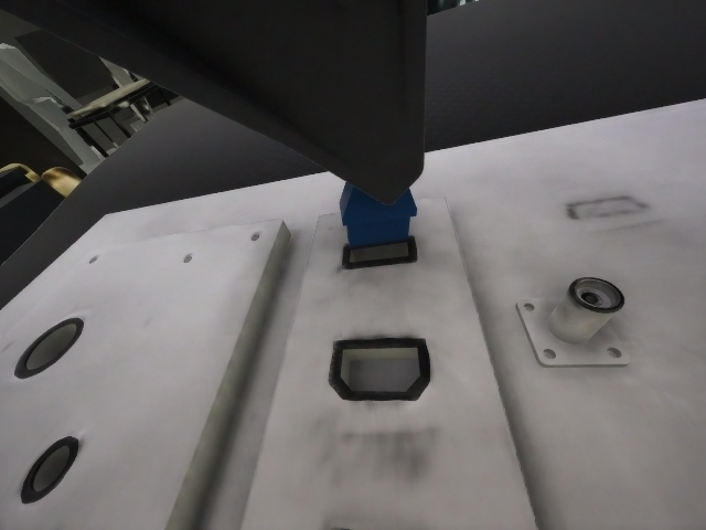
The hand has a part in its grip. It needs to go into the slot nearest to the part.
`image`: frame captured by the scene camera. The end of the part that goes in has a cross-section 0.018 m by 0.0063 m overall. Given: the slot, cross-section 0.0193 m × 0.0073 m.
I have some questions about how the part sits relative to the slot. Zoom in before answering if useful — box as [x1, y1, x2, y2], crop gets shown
[320, 180, 440, 300]
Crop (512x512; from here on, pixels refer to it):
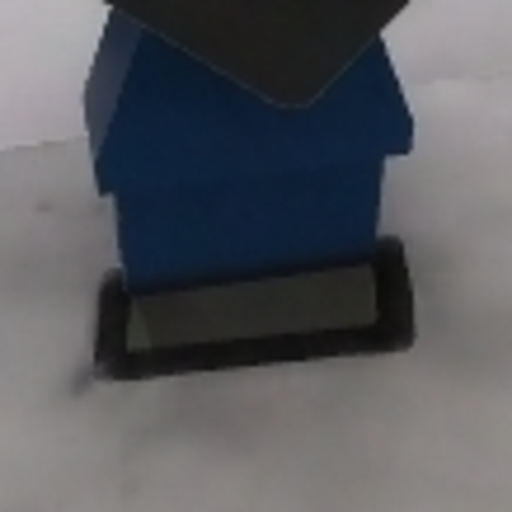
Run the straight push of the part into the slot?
Not yet. Swing the part's upper end 10 deg to the left and 4 deg nearer to the camera, pivoting on its lower end. Roll it 12 deg clockwise, as seen from its upper end. Move the part 0.5 mm to the left. Then slide it straight in.
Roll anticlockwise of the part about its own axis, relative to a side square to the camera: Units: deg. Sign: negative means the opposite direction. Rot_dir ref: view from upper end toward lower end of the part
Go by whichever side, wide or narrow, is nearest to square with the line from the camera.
11
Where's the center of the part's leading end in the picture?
x=243, y=255
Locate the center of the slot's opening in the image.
x=247, y=303
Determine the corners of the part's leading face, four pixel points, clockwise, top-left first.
x=117, y=246, x=351, y=213, x=374, y=264, x=127, y=299
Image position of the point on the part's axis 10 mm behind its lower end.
x=242, y=138
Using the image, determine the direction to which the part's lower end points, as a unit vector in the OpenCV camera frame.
[0.07, 0.72, 0.69]
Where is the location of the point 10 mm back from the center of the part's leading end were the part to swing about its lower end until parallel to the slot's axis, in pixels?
x=218, y=148
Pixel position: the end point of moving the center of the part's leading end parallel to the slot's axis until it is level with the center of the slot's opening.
x=253, y=297
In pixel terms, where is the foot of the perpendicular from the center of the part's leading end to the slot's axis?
x=237, y=261
